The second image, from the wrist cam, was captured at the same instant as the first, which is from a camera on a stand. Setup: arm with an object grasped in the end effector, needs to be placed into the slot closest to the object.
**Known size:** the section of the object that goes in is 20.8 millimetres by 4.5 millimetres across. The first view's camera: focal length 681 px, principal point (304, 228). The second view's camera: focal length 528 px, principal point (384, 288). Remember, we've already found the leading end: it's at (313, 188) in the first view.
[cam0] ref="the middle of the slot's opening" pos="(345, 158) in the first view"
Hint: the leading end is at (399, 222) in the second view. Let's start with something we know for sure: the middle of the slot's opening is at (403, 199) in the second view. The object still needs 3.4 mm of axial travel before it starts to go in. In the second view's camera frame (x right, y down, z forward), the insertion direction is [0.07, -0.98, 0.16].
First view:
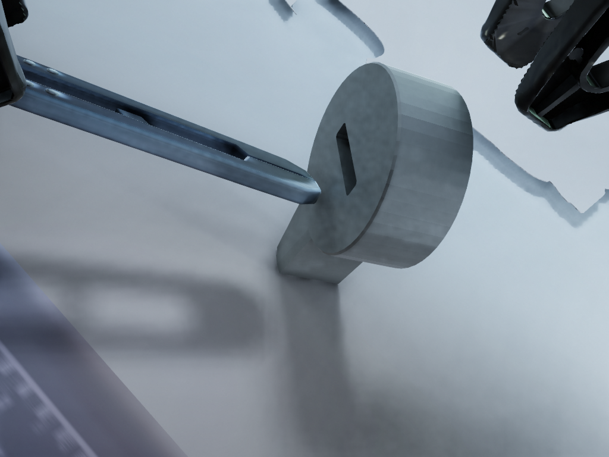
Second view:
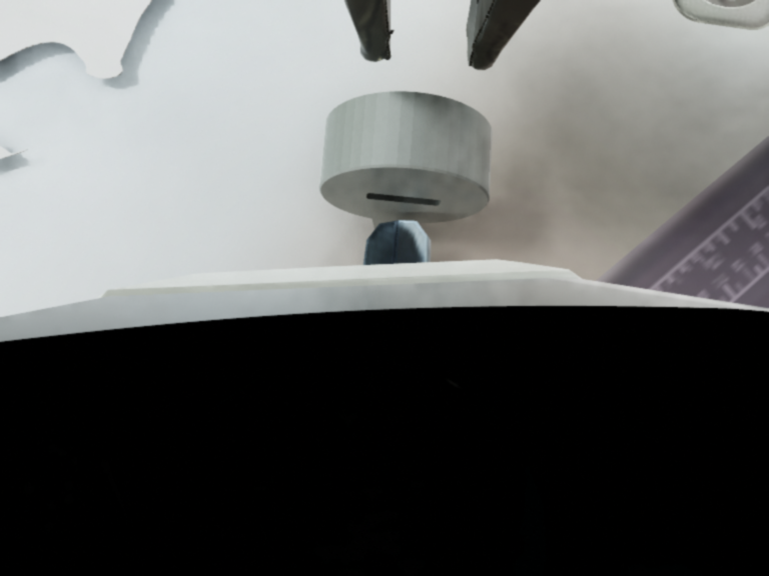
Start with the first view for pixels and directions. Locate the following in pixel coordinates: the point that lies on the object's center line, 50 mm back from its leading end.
(129, 121)

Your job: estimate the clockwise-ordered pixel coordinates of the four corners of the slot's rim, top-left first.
(344, 121), (357, 183), (346, 197), (335, 135)

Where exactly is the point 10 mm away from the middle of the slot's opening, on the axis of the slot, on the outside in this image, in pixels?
(310, 148)

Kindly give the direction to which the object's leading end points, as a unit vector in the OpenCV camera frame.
[0.84, 0.28, 0.47]

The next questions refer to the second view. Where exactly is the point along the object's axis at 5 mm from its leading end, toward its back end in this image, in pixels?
(398, 236)

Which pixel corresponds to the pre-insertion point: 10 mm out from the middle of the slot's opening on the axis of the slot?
(401, 232)

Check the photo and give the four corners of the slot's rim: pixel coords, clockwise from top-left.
(367, 192), (441, 200), (438, 205), (366, 198)

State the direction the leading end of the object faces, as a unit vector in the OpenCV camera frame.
[0.07, -0.95, 0.29]

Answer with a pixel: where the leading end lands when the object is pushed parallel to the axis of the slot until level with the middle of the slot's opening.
(400, 212)

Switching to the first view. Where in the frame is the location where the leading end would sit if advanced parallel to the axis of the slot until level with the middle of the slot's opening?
(324, 191)

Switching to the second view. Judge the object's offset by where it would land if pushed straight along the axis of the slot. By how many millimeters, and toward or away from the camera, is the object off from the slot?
12.4 mm away from the camera.

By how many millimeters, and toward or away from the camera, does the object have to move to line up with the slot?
12.4 mm toward the camera.

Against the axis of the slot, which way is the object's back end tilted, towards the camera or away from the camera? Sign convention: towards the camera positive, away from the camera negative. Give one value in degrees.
+8

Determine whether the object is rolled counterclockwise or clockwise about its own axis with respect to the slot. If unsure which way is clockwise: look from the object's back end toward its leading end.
Counterclockwise

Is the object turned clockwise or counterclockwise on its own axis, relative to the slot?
Counterclockwise

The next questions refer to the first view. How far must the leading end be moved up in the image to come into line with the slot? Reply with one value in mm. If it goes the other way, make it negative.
+9.5
